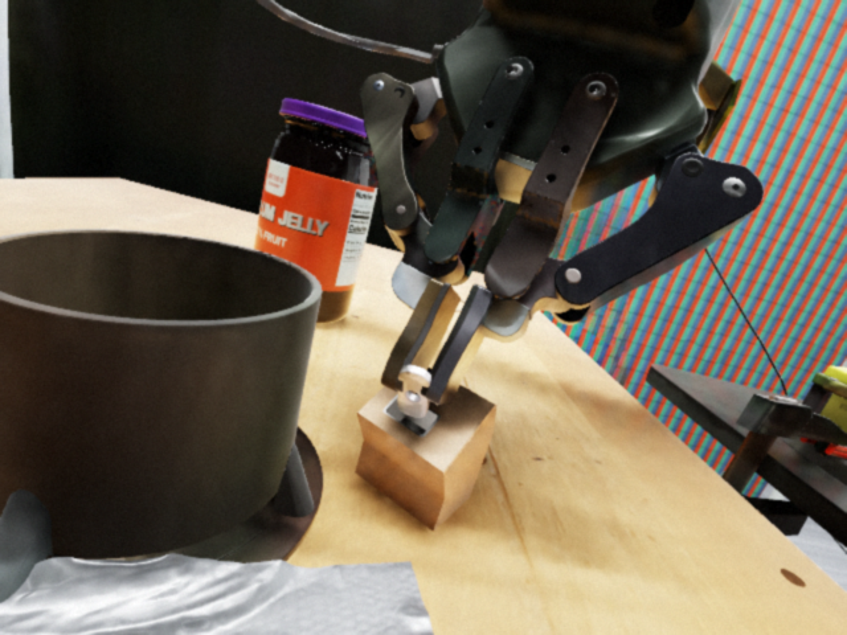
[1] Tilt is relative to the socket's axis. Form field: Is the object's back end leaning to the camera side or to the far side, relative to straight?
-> The back end leans 3° to the camera side.
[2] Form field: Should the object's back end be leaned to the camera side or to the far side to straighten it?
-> The back end should be leaned 3° to the far side.
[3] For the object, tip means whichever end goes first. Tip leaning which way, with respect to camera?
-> Away from the camera.
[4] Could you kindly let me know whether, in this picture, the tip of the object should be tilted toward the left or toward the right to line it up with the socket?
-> The tip should be tilted toward the right.
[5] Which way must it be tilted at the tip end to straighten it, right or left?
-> right
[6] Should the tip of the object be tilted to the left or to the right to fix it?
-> The tip should be tilted to the right.
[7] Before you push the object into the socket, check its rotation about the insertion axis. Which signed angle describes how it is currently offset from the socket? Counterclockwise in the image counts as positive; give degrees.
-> +19°
